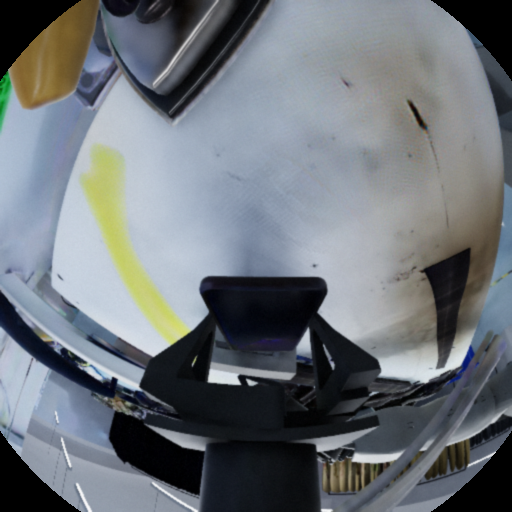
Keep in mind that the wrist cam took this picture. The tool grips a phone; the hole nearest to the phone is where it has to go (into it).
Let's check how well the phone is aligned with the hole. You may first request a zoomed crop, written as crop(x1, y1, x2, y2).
crop(180, 180, 380, 380)
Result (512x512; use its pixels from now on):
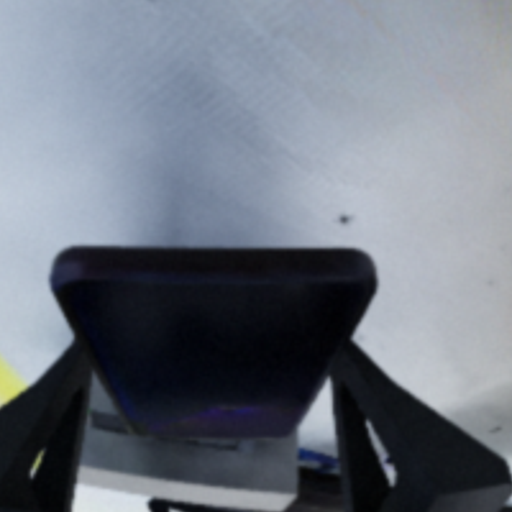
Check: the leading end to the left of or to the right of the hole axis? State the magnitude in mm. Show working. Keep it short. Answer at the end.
Leading end at [211, 432], hole at [166, 431]
Gap along the axis ≈ 10.4 mm
Pushed straight in, it lands at [207, 440]
Its miss has a component of 42.3 px to the right
Scale that way ≈ 2.02 px/mm
Offset = 42.3 / 2.02 = 20.9 mm
Answer: Right, 20.9 mm
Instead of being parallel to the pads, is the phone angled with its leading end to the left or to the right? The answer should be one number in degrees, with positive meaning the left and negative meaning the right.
-1
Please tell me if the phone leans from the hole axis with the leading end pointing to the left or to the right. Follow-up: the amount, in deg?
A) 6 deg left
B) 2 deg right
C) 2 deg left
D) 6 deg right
D
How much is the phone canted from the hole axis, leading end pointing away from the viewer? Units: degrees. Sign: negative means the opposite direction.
+12
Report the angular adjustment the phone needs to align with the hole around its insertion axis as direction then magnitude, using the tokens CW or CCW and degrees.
CW 5
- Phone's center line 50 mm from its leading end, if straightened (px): [230, 384]
